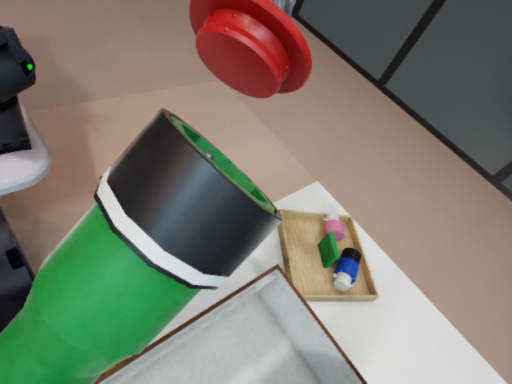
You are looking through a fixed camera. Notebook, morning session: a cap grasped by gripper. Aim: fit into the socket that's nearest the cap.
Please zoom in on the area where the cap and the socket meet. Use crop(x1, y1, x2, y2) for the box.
crop(70, 0, 360, 290)
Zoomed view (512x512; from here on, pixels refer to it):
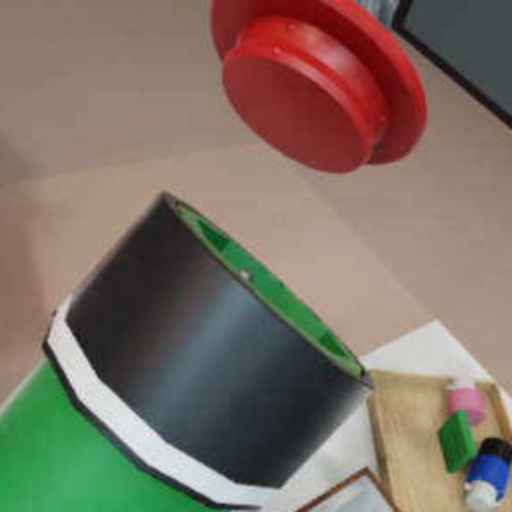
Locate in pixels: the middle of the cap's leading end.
(293, 120)
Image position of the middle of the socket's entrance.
(275, 290)
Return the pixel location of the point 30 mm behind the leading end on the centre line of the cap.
(350, 26)
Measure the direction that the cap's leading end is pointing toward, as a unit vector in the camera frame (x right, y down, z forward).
[-0.47, 0.86, -0.19]
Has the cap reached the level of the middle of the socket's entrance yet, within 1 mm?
no
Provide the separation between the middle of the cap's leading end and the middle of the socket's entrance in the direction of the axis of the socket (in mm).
31.5 mm
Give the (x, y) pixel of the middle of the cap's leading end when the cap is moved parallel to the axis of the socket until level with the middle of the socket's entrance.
(206, 217)
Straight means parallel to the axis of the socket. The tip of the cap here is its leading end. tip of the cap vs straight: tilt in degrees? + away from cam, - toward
-19°
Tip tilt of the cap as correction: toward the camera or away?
As correction, the tip should be tilted 19° away from the camera.
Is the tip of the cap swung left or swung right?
It's swung right.
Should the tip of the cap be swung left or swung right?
It should be swung left.
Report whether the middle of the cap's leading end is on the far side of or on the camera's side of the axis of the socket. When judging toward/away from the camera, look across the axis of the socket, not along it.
far side
